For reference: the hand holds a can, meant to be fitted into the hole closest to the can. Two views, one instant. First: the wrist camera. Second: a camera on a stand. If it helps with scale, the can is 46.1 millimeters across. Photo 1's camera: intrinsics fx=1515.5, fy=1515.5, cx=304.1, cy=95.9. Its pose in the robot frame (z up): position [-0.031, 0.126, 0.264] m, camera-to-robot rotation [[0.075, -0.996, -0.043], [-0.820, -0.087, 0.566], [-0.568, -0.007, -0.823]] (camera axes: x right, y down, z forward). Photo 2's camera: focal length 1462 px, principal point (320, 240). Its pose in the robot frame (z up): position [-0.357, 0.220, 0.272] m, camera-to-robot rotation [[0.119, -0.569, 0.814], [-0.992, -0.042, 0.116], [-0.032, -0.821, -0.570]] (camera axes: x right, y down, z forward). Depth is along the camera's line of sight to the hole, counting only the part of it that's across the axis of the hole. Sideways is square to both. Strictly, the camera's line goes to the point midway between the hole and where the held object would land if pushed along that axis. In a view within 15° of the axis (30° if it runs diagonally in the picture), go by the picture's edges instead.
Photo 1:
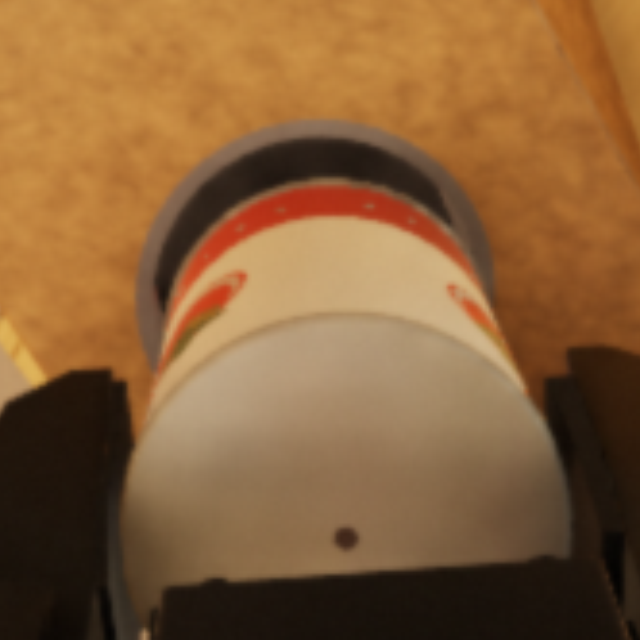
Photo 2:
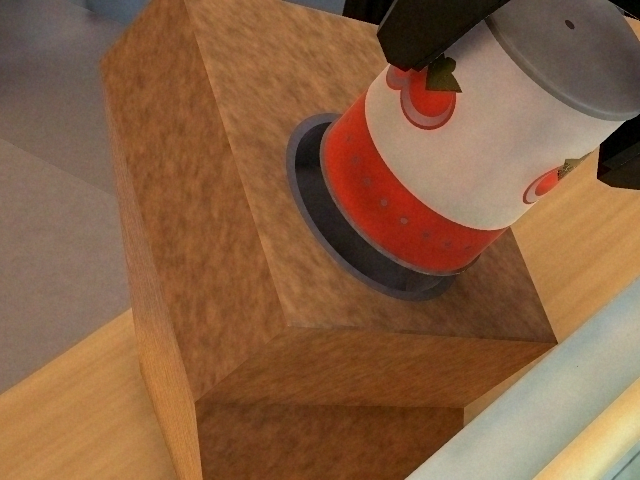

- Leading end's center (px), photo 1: (329, 339)
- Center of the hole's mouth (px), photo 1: (317, 296)
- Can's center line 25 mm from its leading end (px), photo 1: (335, 407)
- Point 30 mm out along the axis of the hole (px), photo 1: (341, 369)
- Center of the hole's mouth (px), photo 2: (375, 204)
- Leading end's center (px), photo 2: (403, 192)
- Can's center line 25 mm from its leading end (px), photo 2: (468, 126)
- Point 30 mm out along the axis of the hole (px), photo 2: (459, 133)
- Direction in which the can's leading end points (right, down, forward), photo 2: [-0.54, 0.56, 0.63]
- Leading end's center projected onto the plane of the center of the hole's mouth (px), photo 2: (376, 215)
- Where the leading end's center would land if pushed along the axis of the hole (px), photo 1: (321, 316)

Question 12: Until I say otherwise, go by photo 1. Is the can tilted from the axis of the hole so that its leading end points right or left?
Right

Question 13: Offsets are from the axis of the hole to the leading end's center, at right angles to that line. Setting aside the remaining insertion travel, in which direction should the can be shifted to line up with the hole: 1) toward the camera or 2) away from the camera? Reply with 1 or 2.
1

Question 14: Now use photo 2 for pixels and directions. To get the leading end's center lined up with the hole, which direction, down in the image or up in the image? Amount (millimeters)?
2 mm up

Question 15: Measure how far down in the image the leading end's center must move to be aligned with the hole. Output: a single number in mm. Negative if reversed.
-2
